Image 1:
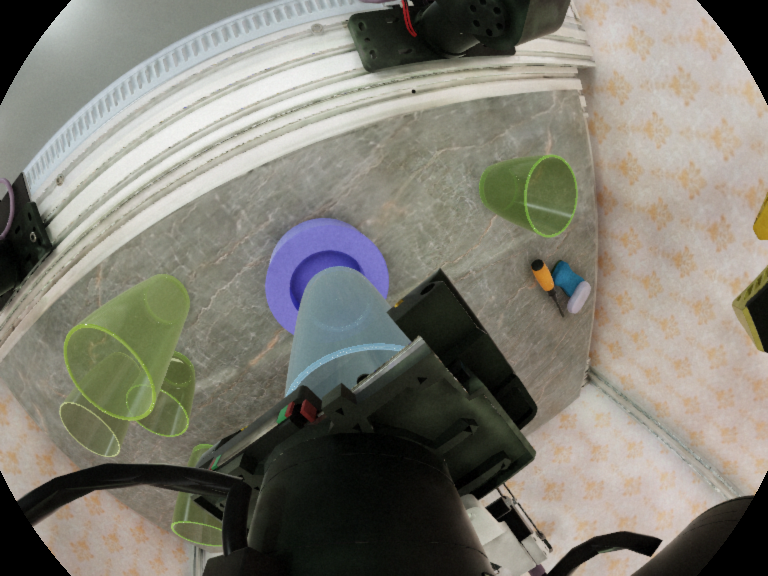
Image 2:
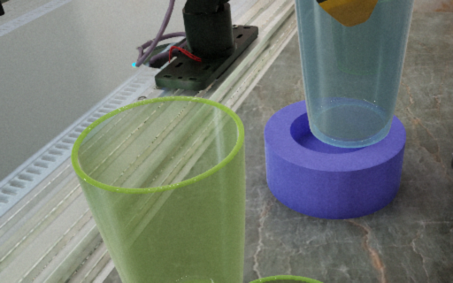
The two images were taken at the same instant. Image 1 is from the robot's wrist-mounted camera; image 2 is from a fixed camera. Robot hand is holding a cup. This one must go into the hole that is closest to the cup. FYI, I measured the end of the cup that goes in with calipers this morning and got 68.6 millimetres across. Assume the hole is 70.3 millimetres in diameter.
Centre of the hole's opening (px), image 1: [328, 288]
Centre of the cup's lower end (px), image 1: [338, 299]
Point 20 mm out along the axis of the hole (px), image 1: [331, 297]
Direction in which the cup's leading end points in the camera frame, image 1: [-0.24, -0.37, 0.90]
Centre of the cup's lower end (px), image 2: [349, 125]
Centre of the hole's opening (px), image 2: [333, 129]
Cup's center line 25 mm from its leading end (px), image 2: [350, 98]
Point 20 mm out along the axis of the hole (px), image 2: [333, 108]
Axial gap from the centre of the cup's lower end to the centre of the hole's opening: 3.7 mm
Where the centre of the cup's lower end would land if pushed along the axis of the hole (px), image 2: [348, 128]
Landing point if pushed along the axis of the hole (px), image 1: [337, 298]

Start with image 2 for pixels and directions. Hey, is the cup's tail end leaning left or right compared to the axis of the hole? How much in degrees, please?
1 degree left

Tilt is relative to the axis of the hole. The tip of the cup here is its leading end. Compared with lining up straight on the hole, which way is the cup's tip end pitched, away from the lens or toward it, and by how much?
Away from the lens, 3°

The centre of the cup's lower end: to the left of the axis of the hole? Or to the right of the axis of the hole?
Right

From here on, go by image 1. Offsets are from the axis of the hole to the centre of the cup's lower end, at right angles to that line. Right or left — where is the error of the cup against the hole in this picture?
Right
